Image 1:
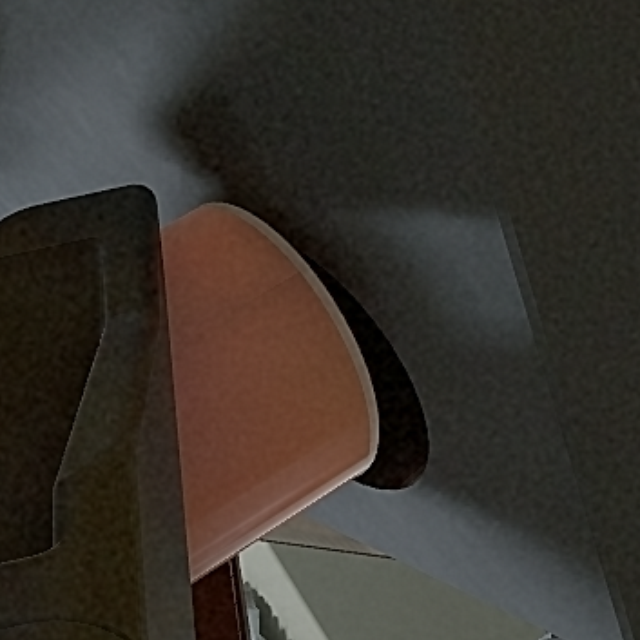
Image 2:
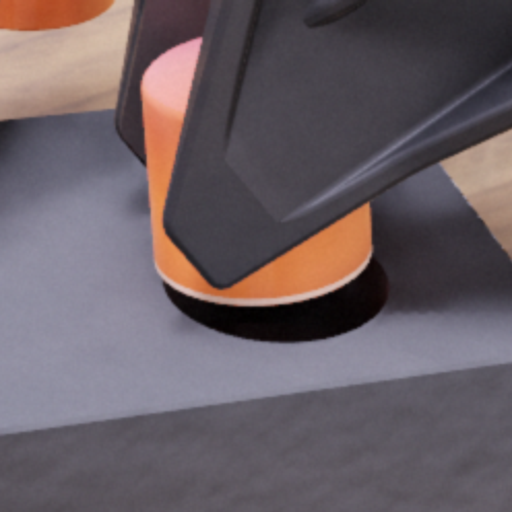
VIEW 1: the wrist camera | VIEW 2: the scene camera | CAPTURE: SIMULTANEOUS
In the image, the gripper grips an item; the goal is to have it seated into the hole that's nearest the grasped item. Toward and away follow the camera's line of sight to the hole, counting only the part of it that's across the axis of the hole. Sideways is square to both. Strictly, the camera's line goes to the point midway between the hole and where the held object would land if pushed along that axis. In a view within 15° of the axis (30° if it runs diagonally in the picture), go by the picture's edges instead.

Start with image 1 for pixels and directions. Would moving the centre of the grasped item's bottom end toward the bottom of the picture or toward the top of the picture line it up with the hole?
Down
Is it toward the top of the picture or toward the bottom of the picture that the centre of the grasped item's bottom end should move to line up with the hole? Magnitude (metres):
0.0031 m down
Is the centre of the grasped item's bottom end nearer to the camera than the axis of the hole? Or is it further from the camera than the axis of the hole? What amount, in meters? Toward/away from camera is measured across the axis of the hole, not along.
0.0017 m nearer
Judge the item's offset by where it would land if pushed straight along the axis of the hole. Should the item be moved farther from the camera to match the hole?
Yes
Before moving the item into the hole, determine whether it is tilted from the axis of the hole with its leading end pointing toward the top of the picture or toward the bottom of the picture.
Down
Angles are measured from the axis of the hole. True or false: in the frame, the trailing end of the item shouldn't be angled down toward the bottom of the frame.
False
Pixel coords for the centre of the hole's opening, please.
[309, 361]
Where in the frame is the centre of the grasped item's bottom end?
[278, 340]
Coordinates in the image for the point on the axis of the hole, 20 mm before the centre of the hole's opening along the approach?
[144, 497]
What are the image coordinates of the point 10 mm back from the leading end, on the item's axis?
[187, 396]
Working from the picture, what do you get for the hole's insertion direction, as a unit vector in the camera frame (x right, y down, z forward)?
[0.69, -0.54, 0.48]
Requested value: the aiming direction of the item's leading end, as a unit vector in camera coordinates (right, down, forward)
[0.76, -0.45, 0.47]
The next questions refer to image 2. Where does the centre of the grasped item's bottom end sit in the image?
[263, 254]
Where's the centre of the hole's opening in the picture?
[275, 280]
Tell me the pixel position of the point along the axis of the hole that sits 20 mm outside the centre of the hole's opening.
[284, 141]
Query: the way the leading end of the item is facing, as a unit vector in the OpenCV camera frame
[0.03, 0.85, 0.52]
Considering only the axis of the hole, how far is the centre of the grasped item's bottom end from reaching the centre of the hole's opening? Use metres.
0.0019 m
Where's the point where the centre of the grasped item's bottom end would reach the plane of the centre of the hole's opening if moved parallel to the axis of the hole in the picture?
[262, 267]
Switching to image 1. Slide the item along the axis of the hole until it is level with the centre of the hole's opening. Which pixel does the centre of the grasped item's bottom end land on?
[293, 328]
